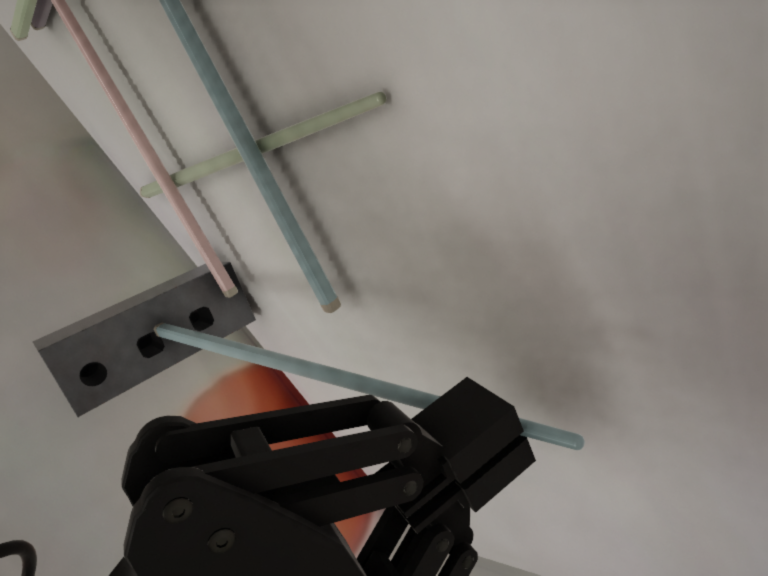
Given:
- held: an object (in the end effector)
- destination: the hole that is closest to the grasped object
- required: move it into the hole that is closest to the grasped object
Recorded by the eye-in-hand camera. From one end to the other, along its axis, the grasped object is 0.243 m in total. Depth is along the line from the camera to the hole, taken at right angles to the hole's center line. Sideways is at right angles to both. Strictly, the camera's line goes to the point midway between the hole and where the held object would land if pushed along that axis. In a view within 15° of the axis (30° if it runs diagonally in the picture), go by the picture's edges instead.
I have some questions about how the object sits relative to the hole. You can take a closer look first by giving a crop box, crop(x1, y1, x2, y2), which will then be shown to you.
crop(100, 260, 210, 370)
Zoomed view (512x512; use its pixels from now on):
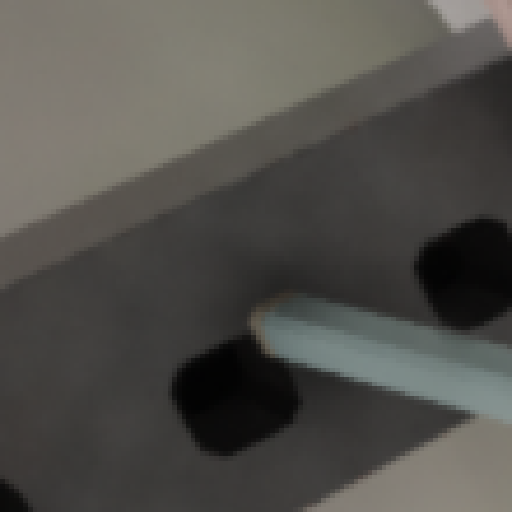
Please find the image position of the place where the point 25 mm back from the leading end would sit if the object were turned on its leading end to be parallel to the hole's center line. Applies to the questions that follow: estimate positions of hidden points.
[342, 348]
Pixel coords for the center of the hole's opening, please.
[236, 395]
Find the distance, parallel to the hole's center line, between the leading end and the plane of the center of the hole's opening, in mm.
1 mm
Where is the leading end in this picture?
[280, 323]
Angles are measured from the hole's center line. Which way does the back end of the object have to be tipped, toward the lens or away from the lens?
Toward the lens
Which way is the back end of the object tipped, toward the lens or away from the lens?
Away from the lens
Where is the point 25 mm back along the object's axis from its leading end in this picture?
[364, 346]
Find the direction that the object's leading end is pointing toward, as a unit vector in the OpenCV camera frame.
[-0.69, -0.04, 0.72]
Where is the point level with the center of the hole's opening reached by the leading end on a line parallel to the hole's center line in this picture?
[278, 322]
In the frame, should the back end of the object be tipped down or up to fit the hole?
down
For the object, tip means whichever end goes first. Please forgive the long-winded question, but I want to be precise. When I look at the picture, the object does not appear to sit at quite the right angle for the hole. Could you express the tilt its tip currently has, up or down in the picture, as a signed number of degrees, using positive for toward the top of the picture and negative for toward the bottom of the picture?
-3°
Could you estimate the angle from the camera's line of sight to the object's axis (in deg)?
21
